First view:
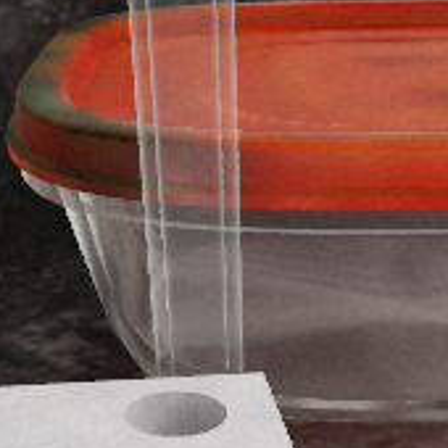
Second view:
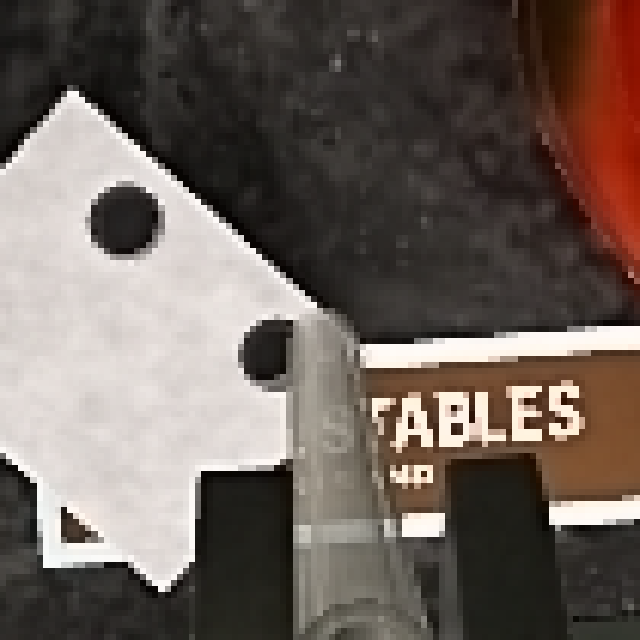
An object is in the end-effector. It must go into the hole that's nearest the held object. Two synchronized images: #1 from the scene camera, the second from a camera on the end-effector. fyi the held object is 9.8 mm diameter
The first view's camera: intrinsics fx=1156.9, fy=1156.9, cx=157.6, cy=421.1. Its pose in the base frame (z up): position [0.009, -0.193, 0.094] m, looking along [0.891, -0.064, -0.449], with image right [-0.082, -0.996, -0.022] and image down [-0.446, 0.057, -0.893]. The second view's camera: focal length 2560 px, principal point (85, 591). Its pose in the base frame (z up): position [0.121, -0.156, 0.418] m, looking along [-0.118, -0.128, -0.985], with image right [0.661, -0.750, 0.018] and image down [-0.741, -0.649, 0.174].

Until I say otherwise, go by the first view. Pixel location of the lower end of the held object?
(200, 365)
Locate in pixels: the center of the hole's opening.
(175, 413)
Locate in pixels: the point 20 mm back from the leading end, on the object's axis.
(191, 196)
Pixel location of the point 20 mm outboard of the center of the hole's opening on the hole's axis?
(172, 235)
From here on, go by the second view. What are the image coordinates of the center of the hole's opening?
(277, 355)
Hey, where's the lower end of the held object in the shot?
(322, 342)
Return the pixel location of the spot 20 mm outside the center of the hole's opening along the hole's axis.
(290, 366)
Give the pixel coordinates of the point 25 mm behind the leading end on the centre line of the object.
(324, 361)
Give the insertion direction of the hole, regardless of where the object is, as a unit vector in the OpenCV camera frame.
[-0.02, -0.17, 0.98]
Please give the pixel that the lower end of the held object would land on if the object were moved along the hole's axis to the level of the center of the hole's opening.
(320, 340)
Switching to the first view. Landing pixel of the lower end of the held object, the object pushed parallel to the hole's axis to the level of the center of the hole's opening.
(200, 388)
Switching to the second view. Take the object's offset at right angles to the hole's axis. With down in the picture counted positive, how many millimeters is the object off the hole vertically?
-2.1 mm
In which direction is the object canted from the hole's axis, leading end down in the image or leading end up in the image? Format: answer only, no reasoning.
up
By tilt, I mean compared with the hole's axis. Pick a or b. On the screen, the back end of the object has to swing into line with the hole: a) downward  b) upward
b
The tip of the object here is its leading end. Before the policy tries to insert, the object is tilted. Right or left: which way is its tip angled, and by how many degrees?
Right, 5.4 degrees
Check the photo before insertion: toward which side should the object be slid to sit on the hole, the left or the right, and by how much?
The left, 6.4 mm
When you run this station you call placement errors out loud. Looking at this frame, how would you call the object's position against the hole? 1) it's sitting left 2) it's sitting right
2
